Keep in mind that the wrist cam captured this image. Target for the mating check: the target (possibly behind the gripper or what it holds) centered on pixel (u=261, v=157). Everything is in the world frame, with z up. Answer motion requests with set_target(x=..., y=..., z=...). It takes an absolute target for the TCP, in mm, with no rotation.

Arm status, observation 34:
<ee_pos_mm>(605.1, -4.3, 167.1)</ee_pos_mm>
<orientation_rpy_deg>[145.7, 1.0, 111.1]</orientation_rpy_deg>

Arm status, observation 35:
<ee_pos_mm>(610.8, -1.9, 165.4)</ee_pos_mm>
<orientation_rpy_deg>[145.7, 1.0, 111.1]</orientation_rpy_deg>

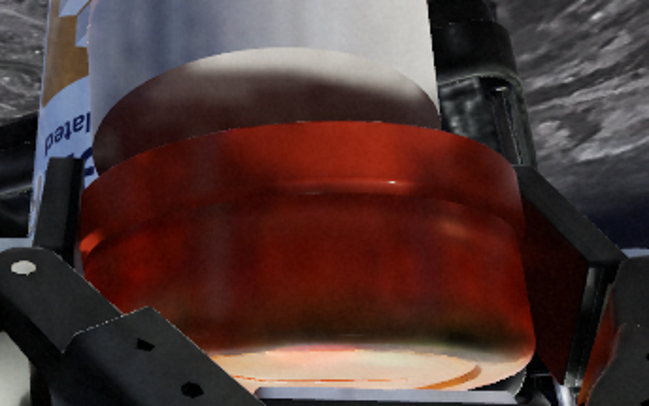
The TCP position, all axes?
(610.8, -1.9, 165.4)

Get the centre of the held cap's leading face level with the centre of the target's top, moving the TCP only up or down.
set_target(x=610.8, y=-1.9, z=157.0)
